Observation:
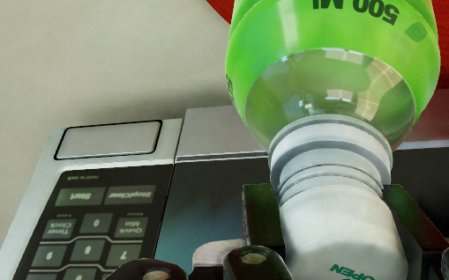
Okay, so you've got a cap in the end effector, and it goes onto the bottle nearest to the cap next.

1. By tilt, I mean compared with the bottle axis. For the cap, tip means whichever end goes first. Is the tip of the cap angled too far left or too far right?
Too far left
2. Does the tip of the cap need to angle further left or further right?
Further right
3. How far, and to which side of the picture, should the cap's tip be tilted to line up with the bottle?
9° to the right
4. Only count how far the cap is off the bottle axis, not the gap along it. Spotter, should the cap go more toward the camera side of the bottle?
No
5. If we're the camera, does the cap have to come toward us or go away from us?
away from us
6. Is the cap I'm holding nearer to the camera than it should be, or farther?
It's nearer than it should be.
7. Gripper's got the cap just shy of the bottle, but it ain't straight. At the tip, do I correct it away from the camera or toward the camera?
Toward
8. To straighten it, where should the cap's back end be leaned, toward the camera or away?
It should be leaned away from the camera.
